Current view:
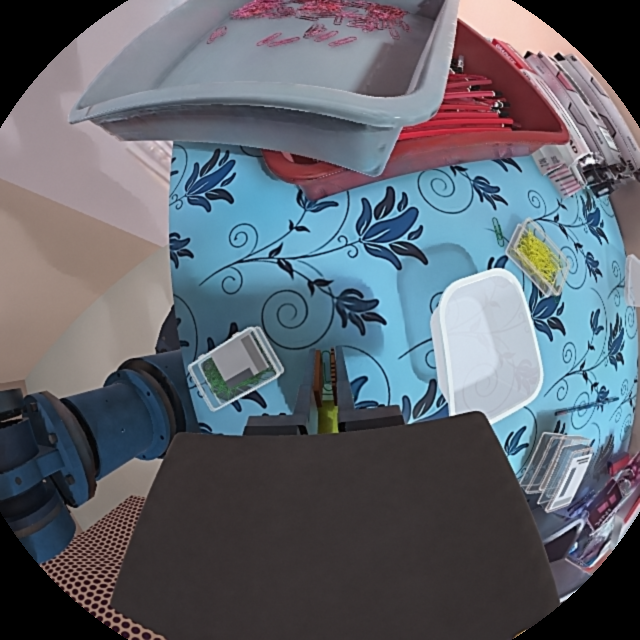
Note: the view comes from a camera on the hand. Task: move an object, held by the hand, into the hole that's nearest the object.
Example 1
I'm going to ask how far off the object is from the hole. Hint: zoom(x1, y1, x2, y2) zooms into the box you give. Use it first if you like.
zoom(270, 340, 370, 440)
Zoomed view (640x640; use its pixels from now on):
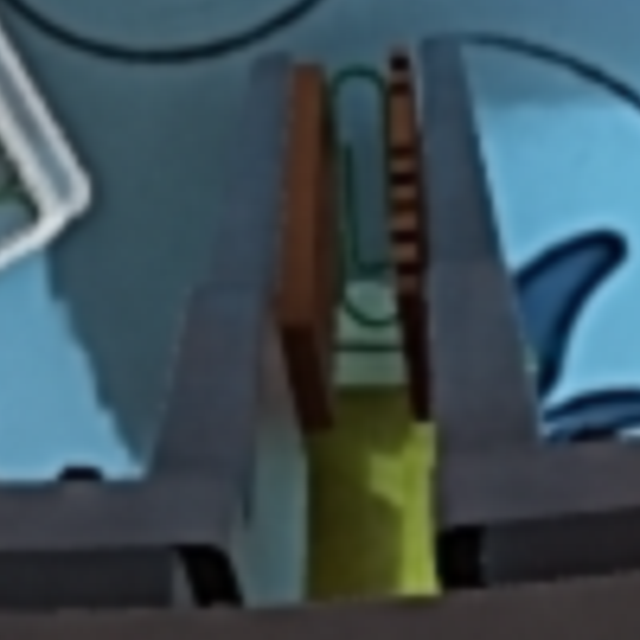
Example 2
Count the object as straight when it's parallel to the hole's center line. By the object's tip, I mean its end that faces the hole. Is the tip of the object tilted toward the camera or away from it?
away
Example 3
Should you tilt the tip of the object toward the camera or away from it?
toward
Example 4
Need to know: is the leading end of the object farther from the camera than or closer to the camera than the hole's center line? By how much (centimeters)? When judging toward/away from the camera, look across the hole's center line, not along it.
Hard to tell from this view: probably between 0.70 cm closer and 0.40 cm farther. I'd look again from closer, or from another side.
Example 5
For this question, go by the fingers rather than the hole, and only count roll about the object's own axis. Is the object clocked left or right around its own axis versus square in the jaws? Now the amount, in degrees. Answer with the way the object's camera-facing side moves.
Hard to tell from this view: probably between 14 deg left and 26 deg right. I'd look again from closer, or from another side.
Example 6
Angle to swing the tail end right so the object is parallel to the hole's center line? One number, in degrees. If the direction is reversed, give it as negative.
3
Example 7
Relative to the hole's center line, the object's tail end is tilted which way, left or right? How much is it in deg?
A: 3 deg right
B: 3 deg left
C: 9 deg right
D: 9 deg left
B
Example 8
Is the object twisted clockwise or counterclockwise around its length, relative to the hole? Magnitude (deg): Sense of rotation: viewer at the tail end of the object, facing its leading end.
Can't tell exactly from this view: somewhere between 8 deg clockwise and 32 deg counterclockwise. I'd look again from closer, or from another side.
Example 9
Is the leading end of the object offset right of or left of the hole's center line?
Right
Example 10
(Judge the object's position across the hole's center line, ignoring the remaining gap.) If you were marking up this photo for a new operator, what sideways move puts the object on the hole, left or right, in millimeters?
Left, 1.7 mm
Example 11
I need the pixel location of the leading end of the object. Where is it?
[377, 328]
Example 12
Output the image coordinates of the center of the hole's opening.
[361, 346]
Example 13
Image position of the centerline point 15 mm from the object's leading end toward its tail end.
[370, 197]
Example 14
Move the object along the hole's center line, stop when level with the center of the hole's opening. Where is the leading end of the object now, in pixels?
[377, 341]
